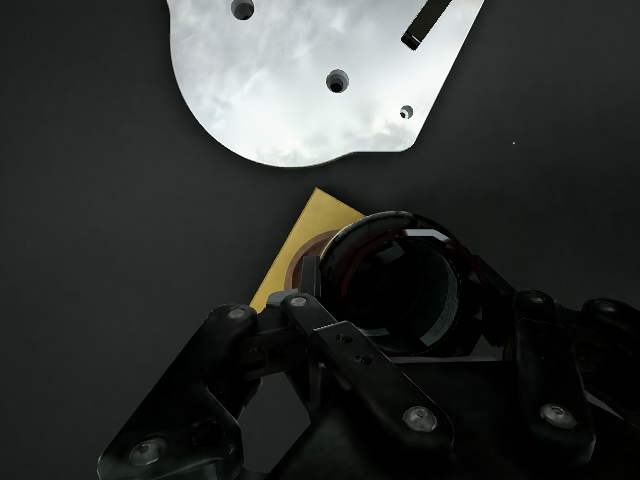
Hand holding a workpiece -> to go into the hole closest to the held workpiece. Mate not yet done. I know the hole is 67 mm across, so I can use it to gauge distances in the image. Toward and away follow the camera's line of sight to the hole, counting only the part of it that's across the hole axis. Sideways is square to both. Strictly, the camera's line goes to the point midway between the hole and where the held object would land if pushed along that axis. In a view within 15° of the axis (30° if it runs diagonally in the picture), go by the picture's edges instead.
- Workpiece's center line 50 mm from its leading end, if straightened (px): (380, 297)
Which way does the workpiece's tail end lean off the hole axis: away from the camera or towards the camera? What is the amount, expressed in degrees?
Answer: Towards, 8°
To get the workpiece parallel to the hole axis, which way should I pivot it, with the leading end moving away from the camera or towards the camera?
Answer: Towards
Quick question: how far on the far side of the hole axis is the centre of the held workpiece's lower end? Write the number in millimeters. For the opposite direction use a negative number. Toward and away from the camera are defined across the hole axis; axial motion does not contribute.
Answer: -3.6
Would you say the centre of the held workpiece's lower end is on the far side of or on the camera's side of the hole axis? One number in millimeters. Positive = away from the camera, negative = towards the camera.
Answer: -3.6
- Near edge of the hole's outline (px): (322, 240)
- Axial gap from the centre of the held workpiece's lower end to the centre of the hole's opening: 4.7 mm
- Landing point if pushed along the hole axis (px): (365, 272)
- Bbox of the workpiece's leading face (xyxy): [317, 225, 415, 322]
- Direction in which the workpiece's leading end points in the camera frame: [-0.01, 0.01, 1.00]
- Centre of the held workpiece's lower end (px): (366, 273)
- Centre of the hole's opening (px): (343, 287)
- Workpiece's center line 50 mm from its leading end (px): (380, 282)
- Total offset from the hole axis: 17.2 mm
